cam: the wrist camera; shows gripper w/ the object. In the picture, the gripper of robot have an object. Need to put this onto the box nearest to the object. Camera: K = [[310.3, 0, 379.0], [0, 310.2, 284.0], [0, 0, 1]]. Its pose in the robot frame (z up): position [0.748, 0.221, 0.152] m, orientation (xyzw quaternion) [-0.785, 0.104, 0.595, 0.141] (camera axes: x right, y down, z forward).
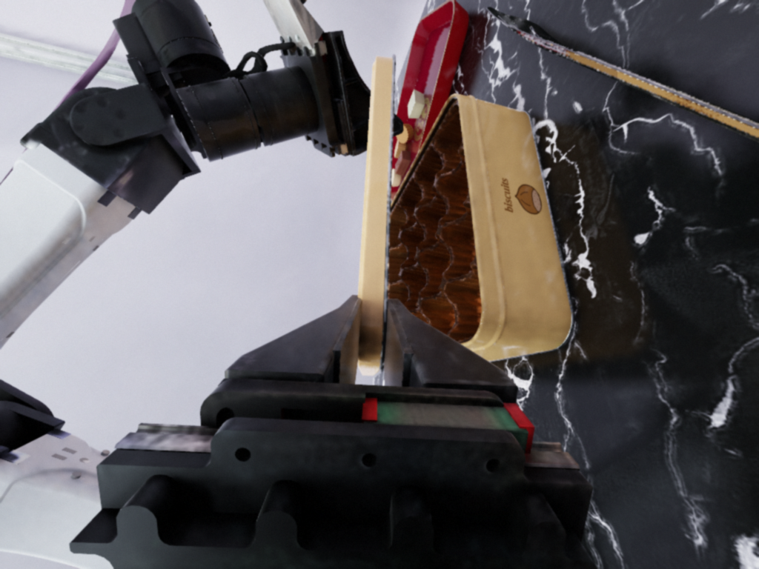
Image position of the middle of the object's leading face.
(383,249)
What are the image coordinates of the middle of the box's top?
(413,251)
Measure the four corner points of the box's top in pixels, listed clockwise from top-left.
(458,77), (488,339), (383,369), (383,216)
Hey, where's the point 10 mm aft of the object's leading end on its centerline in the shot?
(370,249)
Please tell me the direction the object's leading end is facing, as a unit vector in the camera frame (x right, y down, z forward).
[1.00, 0.05, 0.02]
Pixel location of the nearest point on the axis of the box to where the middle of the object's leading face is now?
(376,246)
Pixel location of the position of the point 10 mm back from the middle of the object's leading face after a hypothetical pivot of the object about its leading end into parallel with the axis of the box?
(370,248)
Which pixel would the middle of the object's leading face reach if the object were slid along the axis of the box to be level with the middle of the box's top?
(423,255)
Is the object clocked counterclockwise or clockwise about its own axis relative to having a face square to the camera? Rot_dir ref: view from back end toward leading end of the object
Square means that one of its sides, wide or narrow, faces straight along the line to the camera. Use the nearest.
counterclockwise
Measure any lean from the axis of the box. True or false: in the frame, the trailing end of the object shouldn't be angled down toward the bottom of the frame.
True
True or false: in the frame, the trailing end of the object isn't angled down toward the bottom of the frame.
False
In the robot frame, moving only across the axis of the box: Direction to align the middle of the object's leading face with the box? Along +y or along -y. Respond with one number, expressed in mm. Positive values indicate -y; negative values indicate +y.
-12.0
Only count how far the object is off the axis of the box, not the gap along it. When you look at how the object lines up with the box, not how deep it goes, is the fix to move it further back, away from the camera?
Yes
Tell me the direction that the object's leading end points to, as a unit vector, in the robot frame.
[0.23, -0.04, -0.97]
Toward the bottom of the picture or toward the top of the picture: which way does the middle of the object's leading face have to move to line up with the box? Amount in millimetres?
up, 1.8 mm
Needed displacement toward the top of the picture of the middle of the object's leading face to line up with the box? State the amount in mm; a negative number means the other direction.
1.8
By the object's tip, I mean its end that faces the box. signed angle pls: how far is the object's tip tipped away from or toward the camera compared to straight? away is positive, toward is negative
-13°
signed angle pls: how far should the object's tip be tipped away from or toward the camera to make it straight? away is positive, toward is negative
+13°
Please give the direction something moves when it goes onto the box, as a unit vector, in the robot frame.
[0.00, 0.00, -1.00]
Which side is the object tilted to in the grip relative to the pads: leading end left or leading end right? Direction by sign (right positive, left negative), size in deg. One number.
90
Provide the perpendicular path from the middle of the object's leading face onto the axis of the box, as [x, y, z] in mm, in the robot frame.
[-18.9, 12.0, 0.0]
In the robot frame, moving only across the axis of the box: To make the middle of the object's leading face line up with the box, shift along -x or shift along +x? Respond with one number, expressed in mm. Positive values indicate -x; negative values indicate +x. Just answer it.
18.9
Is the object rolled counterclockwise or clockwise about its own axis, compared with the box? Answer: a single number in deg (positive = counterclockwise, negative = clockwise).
-3
